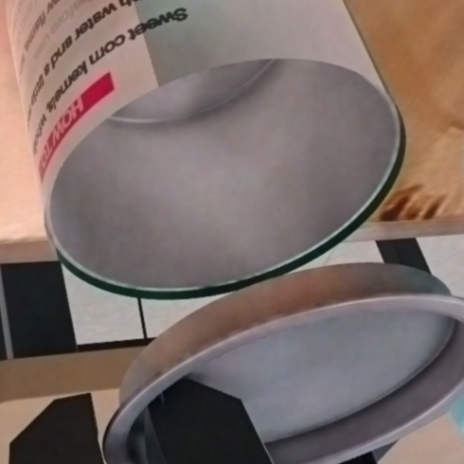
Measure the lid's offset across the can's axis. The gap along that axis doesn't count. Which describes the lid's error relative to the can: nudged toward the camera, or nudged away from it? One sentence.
It's nudged away from the camera.
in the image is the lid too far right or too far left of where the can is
too far right
